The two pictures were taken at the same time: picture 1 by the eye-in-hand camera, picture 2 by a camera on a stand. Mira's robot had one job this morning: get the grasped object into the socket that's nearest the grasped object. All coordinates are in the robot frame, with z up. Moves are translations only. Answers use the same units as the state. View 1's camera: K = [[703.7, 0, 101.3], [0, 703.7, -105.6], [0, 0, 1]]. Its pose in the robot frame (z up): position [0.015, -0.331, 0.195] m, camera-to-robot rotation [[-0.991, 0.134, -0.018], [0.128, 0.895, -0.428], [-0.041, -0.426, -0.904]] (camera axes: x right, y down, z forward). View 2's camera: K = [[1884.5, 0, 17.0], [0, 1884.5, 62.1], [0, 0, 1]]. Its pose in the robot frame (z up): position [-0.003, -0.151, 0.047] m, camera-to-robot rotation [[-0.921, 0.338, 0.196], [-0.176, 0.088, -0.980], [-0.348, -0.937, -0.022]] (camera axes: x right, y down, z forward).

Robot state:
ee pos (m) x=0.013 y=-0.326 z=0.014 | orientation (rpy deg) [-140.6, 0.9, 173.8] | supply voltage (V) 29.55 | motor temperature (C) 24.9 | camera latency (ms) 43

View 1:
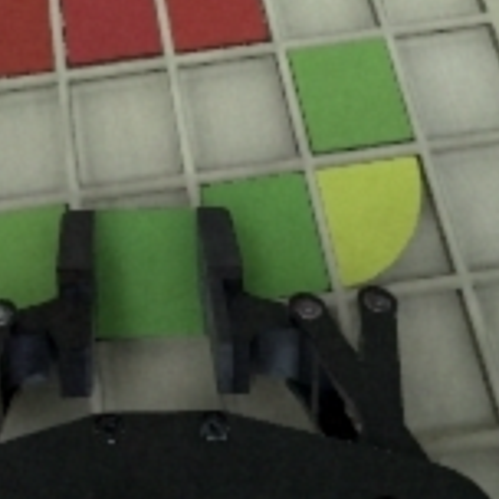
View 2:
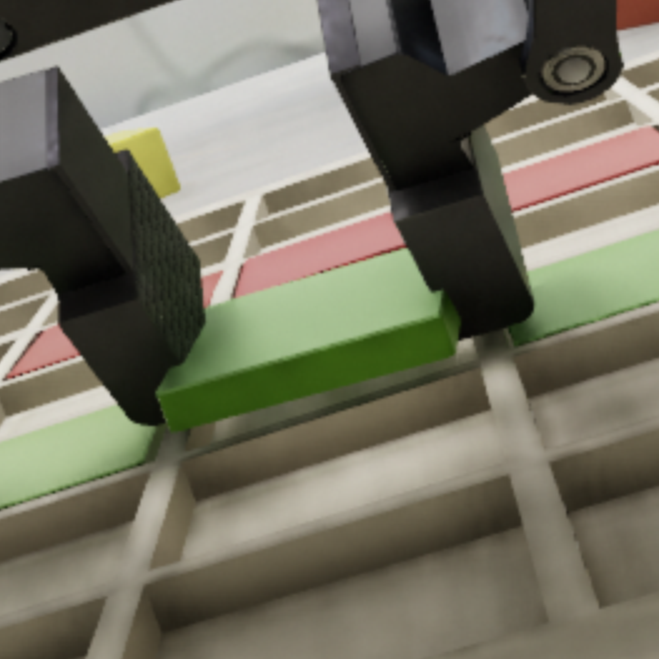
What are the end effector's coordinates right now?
x=0.013 y=-0.326 z=0.014

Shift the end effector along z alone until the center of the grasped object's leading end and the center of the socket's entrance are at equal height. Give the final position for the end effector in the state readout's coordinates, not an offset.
x=0.013 y=-0.326 z=0.011
